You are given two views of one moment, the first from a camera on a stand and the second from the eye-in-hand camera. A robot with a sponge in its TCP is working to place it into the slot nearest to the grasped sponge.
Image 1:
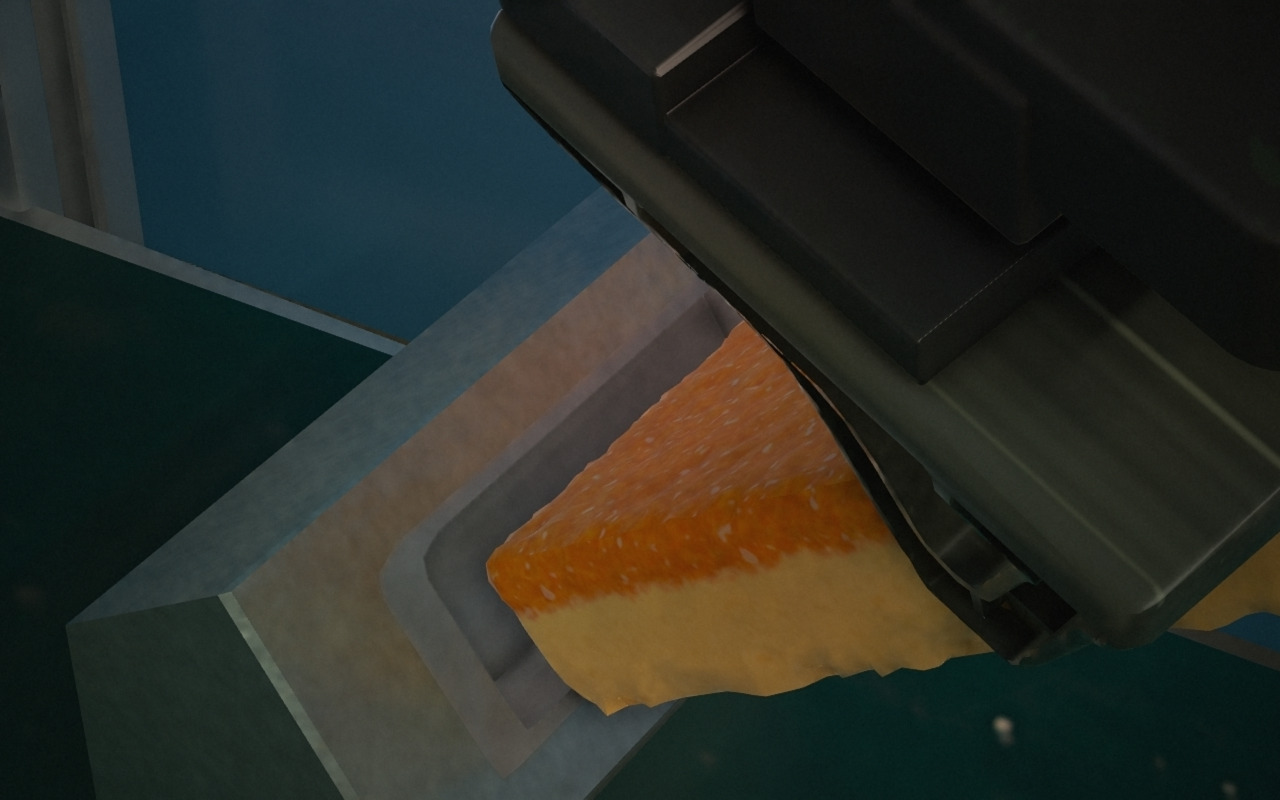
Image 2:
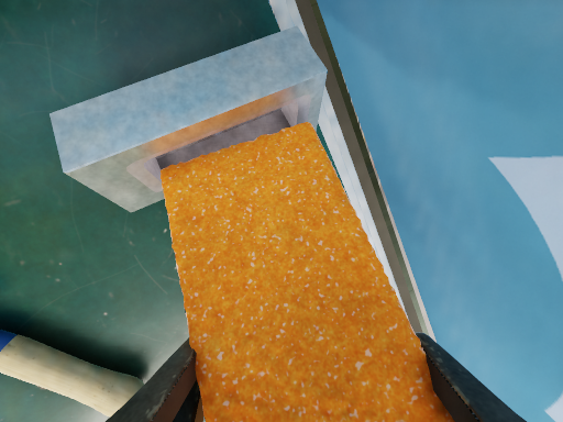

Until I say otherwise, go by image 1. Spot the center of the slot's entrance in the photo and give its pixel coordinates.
(656, 467)

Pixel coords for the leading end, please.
(718, 461)

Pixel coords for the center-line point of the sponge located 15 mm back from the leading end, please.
(800, 440)

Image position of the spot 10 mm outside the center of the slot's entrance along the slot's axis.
(718, 453)

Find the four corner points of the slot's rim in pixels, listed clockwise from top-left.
(413, 553), (774, 228), (863, 394), (523, 737)

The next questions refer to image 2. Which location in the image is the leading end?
(240, 156)

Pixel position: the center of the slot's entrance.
(228, 145)

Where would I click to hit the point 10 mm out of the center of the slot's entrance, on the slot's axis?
(236, 163)

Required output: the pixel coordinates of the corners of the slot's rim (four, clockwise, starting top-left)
(140, 163), (298, 100), (296, 132), (164, 187)

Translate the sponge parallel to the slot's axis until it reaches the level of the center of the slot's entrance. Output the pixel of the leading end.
(235, 146)

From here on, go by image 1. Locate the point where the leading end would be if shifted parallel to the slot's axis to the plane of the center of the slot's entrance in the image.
(682, 468)

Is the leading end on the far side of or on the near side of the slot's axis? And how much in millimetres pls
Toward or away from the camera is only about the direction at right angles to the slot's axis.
far side, 4.0 mm

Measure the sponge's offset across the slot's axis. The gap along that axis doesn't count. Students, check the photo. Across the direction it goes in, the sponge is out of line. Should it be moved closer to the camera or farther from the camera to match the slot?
Closer

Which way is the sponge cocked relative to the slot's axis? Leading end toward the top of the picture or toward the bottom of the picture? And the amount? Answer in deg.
down, 1°

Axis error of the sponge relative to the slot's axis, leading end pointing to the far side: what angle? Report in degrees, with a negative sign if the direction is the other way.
8

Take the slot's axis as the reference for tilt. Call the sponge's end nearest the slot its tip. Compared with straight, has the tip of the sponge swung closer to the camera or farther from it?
farther

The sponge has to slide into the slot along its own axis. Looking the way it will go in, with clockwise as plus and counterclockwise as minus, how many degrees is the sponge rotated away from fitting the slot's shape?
-2°

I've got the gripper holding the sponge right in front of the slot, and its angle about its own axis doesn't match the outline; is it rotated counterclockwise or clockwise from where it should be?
It's rotated 2° counterclockwise from where it should be.
